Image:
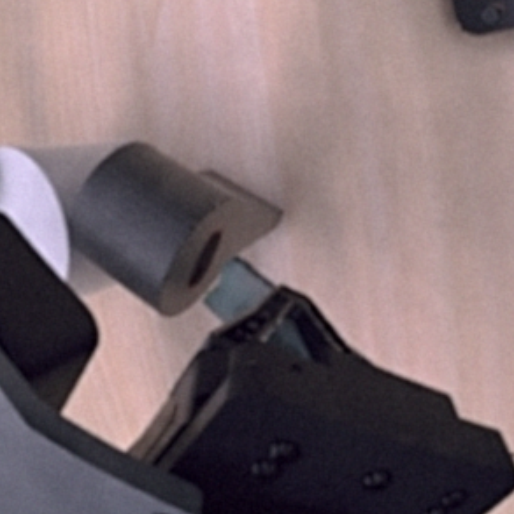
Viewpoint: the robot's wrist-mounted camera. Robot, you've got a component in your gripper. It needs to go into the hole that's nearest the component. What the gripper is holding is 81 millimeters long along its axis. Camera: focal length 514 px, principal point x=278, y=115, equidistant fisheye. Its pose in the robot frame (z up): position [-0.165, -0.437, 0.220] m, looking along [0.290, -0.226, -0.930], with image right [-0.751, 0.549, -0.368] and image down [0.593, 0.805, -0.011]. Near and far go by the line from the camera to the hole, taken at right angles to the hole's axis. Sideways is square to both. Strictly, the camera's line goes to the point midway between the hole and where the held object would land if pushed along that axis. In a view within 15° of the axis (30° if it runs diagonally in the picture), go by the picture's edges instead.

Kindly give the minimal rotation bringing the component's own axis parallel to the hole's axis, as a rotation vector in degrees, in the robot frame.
[-5, -3, 8]

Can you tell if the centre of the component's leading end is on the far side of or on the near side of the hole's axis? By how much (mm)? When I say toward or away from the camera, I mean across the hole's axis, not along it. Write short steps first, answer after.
Leading end at x=221, y=279, hole at x=205, y=259
Gap along the axis ≈ 9.7 mm
Pushed straight in, it lands at x=200, y=266
Its miss has a component of 0.2 px to the near side
Scale that way ≈ 0.83 px/mm
Offset = 0.2 / 0.83 = 0.2 mm
Final answer: near side, 0.2 mm

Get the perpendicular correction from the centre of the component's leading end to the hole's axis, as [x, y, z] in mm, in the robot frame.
[-2.2, -1.2, -1.7]

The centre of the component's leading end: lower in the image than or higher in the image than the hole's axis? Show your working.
Leading end at x=221, y=279, hole at x=205, y=259
Gap along the axis ≈ 9.7 mm
Pushed straight in, it lands at x=200, y=266
Its miss has a component of 7.6 px toward the bottom of the picture
Scale that way ≈ 2.53 px/mm
Offset = 7.6 / 2.53 = 3.0 mm
Final answer: lower

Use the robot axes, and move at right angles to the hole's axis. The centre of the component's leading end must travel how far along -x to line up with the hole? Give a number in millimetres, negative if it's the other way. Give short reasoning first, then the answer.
Move toward the bottom of the picture ≈ -3.0 mm, along [0.77, 0.42, 0.48]
Move to the far side ≈ 0.3 mm, along [0.42, 0.23, -0.88]
x: -3.0 × 0.77 + 0.3 × 0.42 = -2.2 mm
Final answer: 2.2

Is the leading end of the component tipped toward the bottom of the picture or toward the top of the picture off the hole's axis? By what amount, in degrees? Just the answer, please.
up, 9°

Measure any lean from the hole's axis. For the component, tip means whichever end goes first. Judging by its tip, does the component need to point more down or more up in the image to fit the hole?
down

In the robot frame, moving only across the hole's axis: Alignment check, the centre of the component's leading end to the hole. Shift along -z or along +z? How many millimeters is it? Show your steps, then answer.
Move toward the bottom of the picture ≈ -3.0 mm, along [0.77, 0.42, 0.48]
Move to the far side ≈ 0.3 mm, along [0.42, 0.23, -0.88]
z: -3.0 × 0.48 + 0.3 × -0.88 = -1.7 mm
Final answer: -z, 1.7 mm

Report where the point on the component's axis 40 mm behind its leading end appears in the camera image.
x=299, y=348

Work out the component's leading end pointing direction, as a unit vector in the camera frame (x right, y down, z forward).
[-0.74, -0.54, 0.40]

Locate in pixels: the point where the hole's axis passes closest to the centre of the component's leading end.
x=225, y=272

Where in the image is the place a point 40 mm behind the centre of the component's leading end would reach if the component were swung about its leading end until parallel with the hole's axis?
x=310, y=333

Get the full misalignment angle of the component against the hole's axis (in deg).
9°
